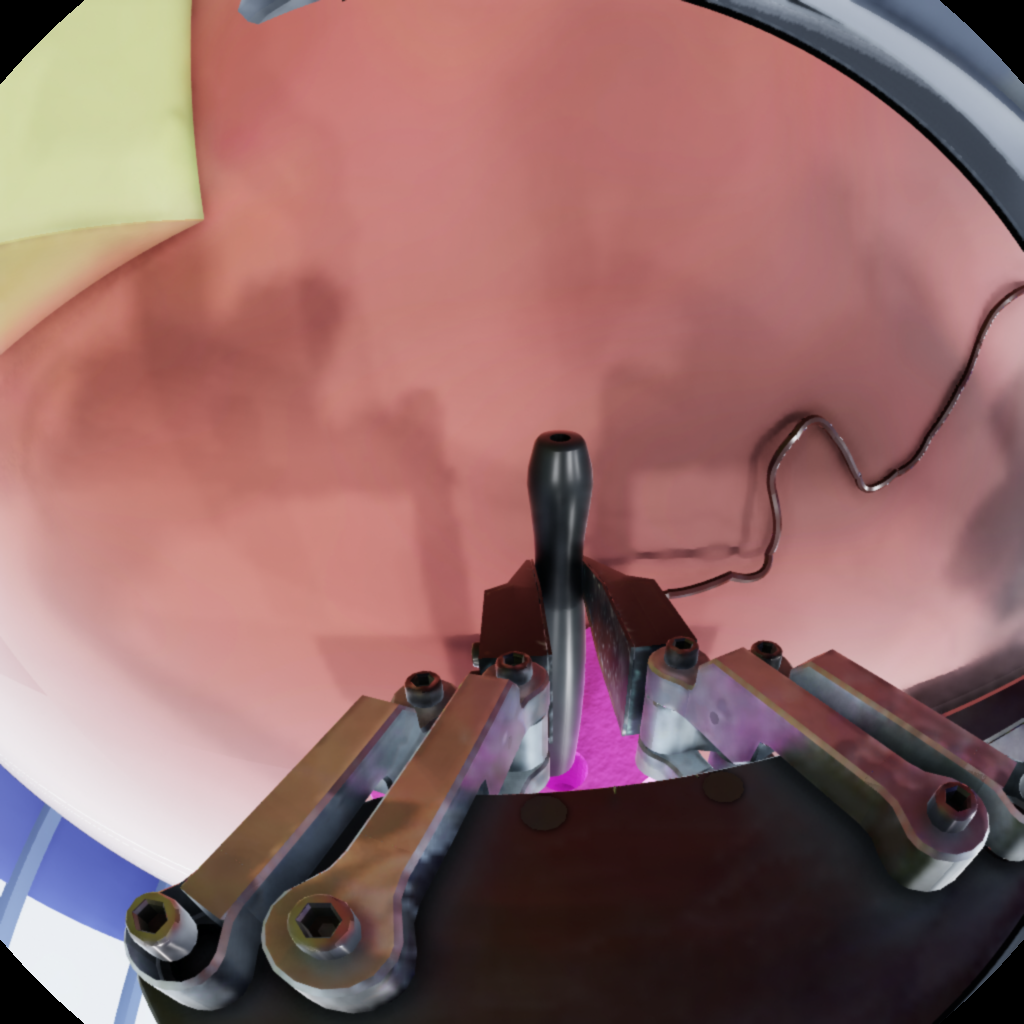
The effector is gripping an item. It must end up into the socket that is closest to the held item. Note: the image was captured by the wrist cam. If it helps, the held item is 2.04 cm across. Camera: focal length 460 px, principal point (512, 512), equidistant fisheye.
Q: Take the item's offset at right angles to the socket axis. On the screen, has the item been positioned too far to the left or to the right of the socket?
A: It has been positioned too far to the left.
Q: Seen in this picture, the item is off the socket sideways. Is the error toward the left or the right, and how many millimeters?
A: Toward the left, 5.0 mm
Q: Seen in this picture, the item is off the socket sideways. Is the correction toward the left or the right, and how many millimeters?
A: Toward the right, 5.0 mm
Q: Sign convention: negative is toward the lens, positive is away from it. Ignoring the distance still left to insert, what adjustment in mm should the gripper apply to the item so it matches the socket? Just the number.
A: -3.8
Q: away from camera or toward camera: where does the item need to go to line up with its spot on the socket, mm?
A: toward camera, 3.8 mm
